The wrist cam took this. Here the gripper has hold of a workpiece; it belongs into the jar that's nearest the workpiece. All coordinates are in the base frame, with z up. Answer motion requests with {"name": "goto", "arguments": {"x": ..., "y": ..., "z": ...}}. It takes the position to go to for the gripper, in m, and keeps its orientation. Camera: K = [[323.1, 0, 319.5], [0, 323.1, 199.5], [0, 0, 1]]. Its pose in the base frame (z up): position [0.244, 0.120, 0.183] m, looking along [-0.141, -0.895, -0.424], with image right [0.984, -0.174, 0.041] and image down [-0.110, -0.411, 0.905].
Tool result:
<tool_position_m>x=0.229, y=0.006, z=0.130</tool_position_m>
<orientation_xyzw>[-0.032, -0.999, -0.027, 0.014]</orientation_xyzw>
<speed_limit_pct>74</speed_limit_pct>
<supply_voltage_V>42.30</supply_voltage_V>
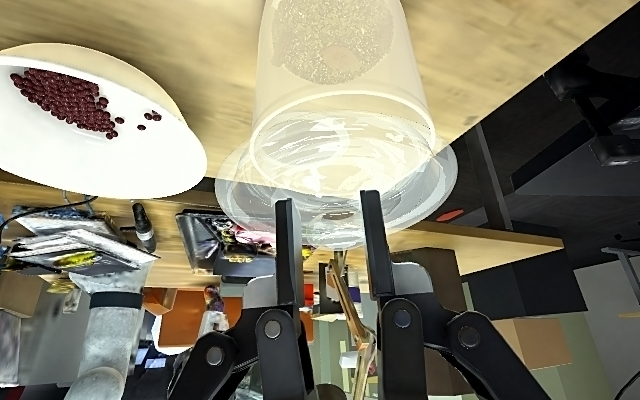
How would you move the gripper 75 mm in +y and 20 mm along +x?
{"name": "goto", "arguments": {"x": 0.249, "y": 0.081, "z": 0.130}}
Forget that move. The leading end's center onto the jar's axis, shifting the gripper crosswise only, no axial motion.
{"name": "goto", "arguments": {"x": 0.232, "y": -0.012, "z": 0.130}}
